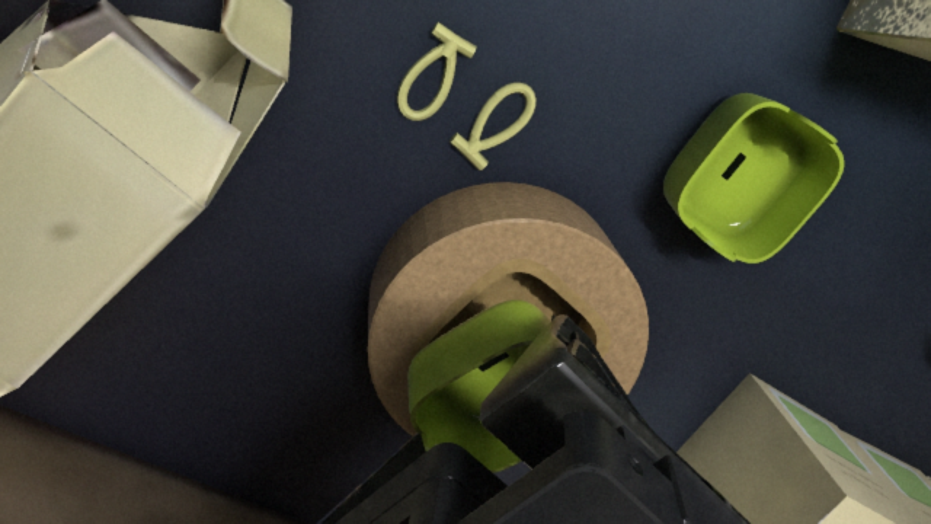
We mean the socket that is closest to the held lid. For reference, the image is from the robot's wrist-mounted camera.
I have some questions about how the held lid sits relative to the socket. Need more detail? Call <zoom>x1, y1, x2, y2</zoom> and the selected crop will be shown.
<zoom>260, 74, 710, 524</zoom>
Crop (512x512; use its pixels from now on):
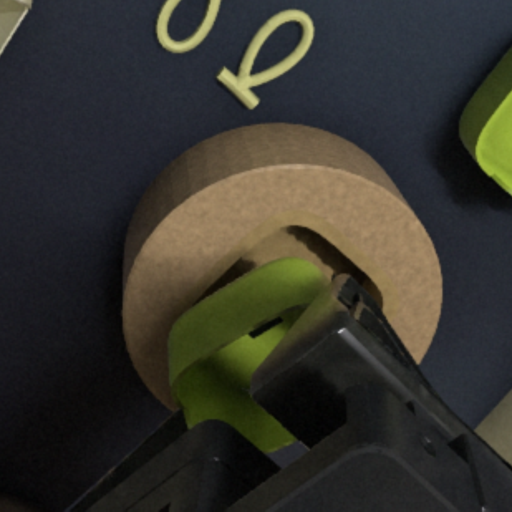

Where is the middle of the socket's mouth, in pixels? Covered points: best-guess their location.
[285, 315]

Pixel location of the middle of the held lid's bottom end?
[264, 322]

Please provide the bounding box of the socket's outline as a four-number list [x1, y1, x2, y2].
[187, 225, 382, 396]

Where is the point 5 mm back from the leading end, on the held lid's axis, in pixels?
[267, 336]

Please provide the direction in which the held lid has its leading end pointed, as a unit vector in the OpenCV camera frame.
[-0.16, -0.60, 0.79]

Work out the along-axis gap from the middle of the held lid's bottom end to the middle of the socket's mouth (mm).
13 mm

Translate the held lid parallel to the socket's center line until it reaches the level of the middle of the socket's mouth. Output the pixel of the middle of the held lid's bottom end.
[257, 296]

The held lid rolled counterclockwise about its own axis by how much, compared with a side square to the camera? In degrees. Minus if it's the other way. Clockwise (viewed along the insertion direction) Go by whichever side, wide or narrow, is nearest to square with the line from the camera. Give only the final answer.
22

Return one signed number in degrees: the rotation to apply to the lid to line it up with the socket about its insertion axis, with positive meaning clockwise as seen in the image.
-10

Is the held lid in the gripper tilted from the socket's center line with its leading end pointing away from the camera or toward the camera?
Toward

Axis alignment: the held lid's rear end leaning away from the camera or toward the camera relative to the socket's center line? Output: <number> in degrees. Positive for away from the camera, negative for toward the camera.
12

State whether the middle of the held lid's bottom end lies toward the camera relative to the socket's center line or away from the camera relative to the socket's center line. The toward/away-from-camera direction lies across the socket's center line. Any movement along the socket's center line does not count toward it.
Toward

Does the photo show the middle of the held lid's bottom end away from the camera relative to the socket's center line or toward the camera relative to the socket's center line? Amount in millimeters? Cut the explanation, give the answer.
Toward, 8 mm
